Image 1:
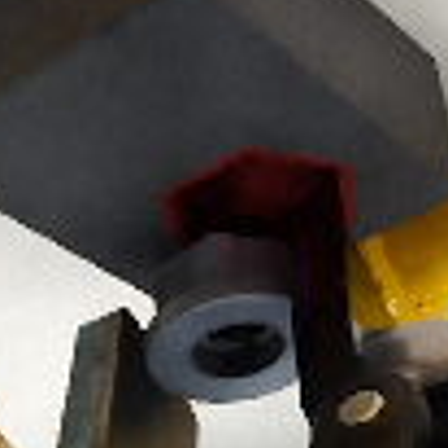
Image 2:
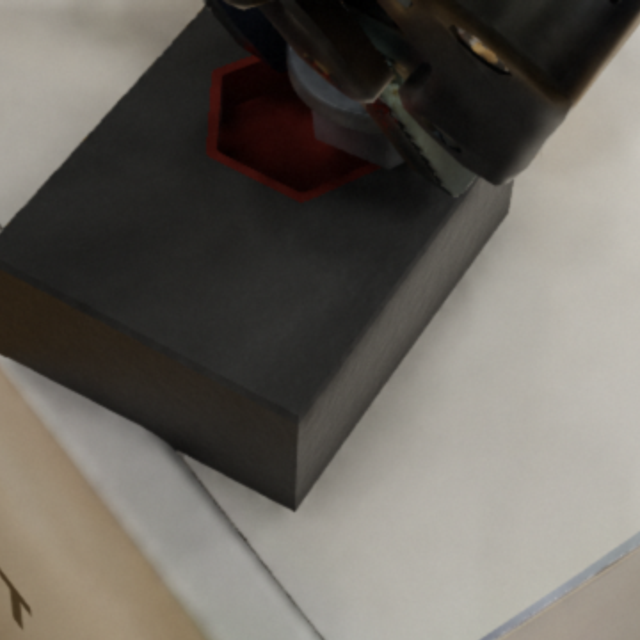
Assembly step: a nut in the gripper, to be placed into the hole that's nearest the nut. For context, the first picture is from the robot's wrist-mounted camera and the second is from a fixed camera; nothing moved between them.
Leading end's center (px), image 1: x=223, y=279
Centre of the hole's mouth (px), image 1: x=259, y=211
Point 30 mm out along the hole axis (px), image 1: x=287, y=420
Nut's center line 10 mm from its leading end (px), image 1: x=235, y=340
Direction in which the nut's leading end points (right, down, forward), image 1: [-0.16, -0.80, 0.57]
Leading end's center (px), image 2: x=388, y=107
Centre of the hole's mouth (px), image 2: x=305, y=116
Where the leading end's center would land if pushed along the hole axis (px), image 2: x=386, y=127
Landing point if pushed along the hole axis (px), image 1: x=220, y=254

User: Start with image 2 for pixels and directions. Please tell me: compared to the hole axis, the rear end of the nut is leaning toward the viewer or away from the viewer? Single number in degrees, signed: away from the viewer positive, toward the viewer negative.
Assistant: 1

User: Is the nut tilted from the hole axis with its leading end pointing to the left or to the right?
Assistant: Right

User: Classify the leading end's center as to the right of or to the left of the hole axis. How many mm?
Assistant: Right, 10.6 mm

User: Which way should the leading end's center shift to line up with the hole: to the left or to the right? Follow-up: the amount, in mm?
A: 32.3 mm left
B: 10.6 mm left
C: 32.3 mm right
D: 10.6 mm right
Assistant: B

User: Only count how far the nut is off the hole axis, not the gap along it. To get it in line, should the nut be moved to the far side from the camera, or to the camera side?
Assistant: To the far side from the camera, 0.8 mm.

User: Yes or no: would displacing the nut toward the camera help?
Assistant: No

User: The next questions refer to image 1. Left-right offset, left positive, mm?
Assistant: 5.8 mm

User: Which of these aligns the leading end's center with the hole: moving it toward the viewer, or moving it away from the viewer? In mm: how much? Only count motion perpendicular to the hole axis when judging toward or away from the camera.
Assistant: Toward, 8.9 mm

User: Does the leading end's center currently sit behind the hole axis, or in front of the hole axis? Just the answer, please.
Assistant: Behind

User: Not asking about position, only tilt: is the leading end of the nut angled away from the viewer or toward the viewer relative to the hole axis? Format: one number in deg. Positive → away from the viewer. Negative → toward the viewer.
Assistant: 5

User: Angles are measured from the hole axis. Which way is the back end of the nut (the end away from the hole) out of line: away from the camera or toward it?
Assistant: Toward it
